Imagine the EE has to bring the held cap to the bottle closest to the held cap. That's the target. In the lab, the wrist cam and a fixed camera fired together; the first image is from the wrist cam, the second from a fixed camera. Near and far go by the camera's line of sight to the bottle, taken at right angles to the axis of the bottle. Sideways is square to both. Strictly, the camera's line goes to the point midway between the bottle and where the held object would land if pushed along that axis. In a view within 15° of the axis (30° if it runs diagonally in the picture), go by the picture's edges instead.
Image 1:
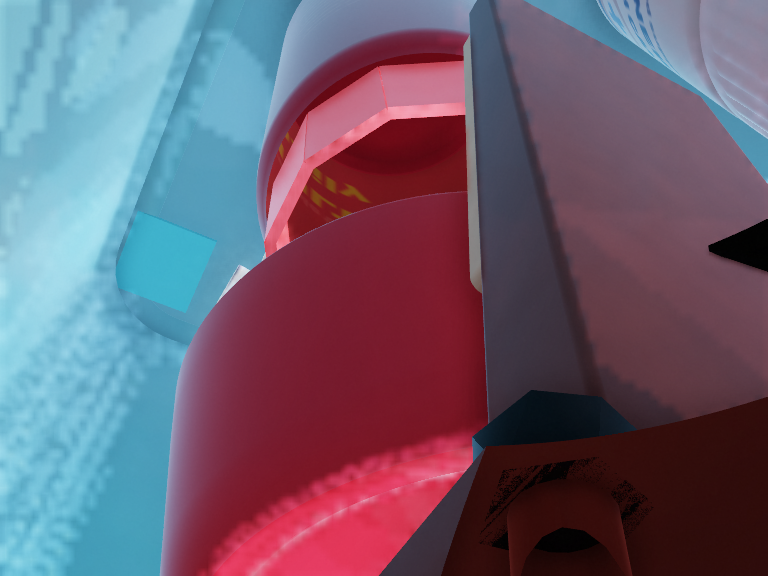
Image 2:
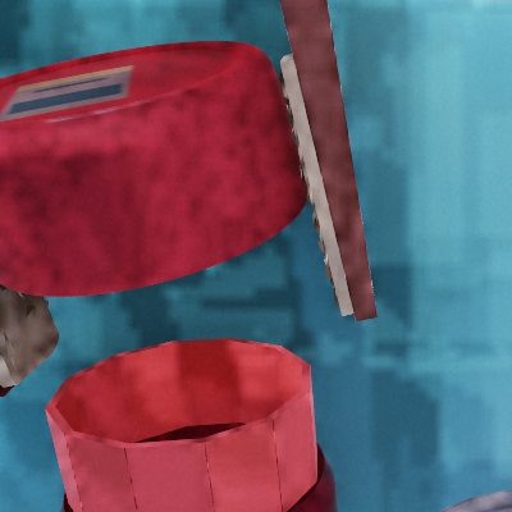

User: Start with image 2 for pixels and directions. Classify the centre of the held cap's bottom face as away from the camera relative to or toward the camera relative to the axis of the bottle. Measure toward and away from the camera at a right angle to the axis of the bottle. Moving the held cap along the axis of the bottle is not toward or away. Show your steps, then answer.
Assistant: Image 2: leading end at [157, 221], bottle at [186, 384]
Image 1: leading end at [444, 407], bottle at [440, 271]
Let g be the gap along the axis, d the offset away from image 2's camera, and s the offset to the right in image 2
s ≈ -0.5 mm
In image 2 it looks 26.5 mm out along the axis: 0.91 g + 0.42 d = 26.5
In image 1 it looks -2.6 mm across the axis (right is positive): -0.87 d + 0.49 s = -2.6
Solving: g = 27.9 mm, d = 2.7 mm
Answer: away
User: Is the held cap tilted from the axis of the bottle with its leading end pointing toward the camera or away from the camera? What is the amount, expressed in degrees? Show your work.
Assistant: If it were straight, the held cap would be seen about 77° from end-on
It's seen about 71° from end-on
Its back end leans 77 - 71 = 6° toward the camera, so its leading end points away from the camera
Answer: away, 6 deg
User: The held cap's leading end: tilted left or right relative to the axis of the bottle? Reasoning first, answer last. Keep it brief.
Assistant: Leading end at [157, 221]
20 mm back along its center line: [107, 93]
If it were straight, that would be at [136, 88]
The difference has a component of 29.1 px left
At about 7.5 px/mm, that's 29.1 / 7.5 = 3.9 mm
Its back end leans asin(3.9 / 20) = 11° that way, so its leading end points right
Answer: right
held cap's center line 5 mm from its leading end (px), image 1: [453, 449]
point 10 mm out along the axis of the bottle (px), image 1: [450, 312]
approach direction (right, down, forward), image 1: [-0.05, -0.47, 0.88]
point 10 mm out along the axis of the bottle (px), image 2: [178, 330]
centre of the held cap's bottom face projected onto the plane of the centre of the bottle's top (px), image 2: [182, 379]
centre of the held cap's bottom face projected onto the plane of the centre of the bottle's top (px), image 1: [417, 270]
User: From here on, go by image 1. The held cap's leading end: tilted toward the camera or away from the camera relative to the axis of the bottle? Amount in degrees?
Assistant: toward, 13 deg
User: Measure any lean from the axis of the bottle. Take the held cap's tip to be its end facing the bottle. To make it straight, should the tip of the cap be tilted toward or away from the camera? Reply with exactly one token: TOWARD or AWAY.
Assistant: AWAY
